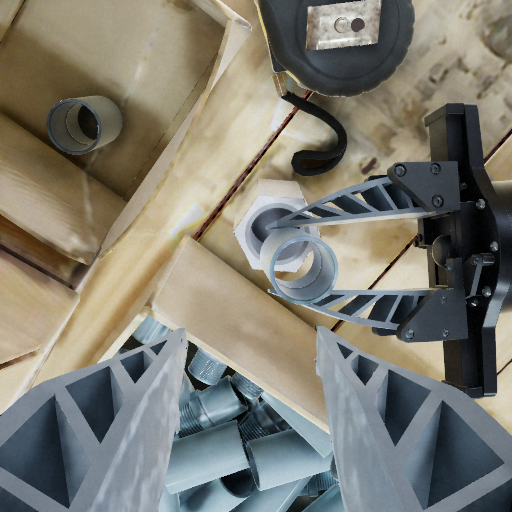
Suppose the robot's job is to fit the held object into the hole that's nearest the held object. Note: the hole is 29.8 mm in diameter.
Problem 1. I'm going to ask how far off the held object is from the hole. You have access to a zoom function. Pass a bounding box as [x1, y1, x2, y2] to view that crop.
[200, 170, 390, 360]
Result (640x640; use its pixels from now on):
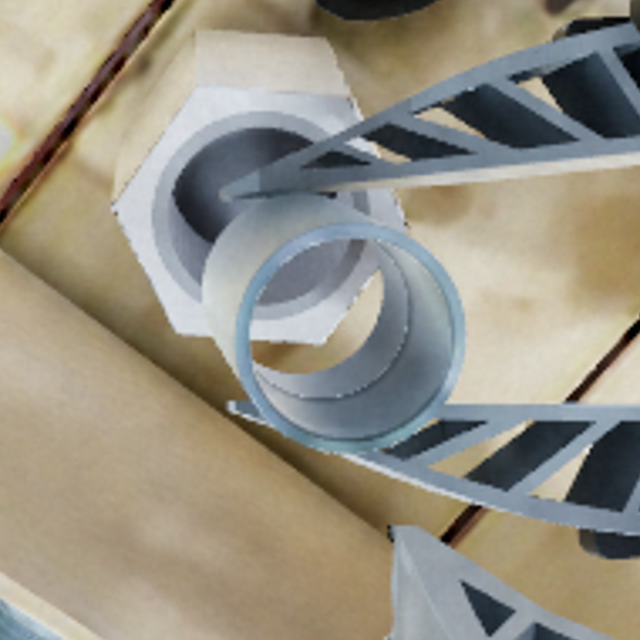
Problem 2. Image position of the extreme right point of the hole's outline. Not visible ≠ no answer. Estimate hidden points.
(352, 203)
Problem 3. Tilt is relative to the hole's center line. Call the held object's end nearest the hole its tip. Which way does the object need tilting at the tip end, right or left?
Right
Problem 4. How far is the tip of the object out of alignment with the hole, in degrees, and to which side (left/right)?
5.9 degrees, left
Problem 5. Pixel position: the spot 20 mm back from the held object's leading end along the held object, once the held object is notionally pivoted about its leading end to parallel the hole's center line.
(306, 335)
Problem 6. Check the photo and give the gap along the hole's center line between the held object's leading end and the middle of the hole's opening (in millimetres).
35.0 mm
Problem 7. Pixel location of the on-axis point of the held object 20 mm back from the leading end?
(318, 308)
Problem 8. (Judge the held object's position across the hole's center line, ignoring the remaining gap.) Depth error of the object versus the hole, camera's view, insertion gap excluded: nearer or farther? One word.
farther
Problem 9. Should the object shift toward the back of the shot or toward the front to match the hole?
Toward the front
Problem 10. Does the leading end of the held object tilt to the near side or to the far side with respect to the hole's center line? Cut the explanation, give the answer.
far side
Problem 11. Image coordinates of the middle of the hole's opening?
(260, 217)
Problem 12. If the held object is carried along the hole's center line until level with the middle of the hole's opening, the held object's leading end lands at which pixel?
(286, 224)
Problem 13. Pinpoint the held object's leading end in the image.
(298, 290)
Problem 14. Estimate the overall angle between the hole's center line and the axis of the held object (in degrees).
11.5°
